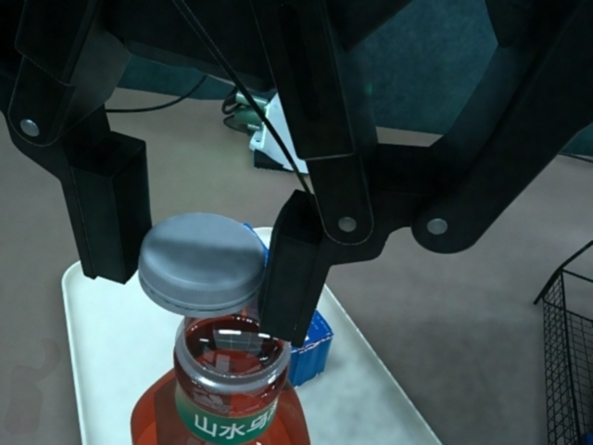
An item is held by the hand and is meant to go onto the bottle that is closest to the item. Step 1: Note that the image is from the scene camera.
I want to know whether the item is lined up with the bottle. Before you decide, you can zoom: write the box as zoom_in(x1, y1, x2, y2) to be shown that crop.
zoom_in(100, 155, 390, 445)
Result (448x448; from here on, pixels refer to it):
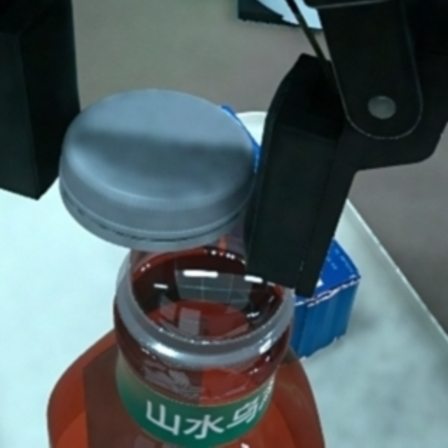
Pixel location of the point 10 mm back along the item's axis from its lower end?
(163,146)
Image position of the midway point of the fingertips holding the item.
(156,214)
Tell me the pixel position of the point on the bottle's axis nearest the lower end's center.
(217,212)
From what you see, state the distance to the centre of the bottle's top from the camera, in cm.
14.8 cm
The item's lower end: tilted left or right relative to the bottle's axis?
left
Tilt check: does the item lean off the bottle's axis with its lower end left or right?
left
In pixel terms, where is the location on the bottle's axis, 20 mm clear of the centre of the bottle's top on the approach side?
(222,176)
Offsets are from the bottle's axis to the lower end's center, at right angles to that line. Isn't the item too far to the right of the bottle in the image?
No
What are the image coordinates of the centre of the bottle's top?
(213,242)
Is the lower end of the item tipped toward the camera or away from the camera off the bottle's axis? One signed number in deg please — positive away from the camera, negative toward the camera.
-2
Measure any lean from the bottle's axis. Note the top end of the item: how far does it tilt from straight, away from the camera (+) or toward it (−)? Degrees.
2°
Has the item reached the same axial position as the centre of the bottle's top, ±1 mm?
no
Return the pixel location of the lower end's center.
(158,182)
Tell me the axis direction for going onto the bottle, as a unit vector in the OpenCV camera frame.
[-0.17, 0.79, 0.59]
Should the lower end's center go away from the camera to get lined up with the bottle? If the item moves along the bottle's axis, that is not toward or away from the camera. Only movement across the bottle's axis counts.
no
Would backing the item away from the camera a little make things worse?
Yes
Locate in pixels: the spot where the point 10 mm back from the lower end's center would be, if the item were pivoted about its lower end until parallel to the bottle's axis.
(160,147)
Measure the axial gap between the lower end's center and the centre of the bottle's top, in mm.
10
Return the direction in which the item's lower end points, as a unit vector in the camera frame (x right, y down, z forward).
[-0.22, 0.81, 0.54]
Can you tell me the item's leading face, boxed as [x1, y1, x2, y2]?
[58, 125, 250, 252]
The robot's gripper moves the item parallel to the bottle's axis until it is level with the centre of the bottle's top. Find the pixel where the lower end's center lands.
(156,212)
